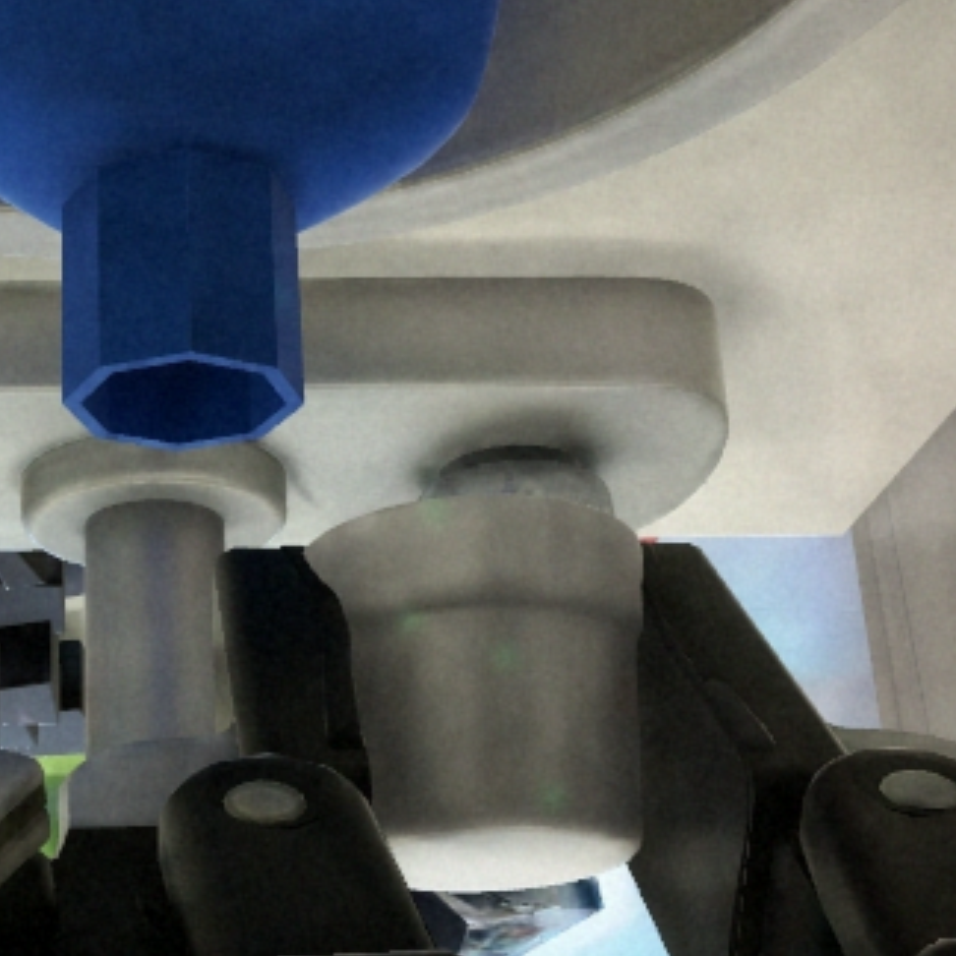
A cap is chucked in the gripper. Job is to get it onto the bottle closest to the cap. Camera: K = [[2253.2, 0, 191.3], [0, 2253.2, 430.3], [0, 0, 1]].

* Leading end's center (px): (468, 556)
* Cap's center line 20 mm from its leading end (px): (487, 820)
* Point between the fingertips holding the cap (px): (455, 655)
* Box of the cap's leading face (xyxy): [298, 491, 640, 613]
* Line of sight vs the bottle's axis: 66°
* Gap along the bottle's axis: 19 mm
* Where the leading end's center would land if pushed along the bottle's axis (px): (449, 324)
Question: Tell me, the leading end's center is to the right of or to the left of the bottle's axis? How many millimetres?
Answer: Right, 22 mm
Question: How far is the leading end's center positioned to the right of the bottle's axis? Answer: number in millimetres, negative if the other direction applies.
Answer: 22
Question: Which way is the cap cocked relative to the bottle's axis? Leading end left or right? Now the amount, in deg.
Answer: 0°
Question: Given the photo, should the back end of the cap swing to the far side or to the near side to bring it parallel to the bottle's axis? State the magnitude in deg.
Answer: 0°
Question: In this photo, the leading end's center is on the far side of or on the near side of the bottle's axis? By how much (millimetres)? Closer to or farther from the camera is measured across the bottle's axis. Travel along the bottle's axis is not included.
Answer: Near side, 13 mm
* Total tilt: 1°
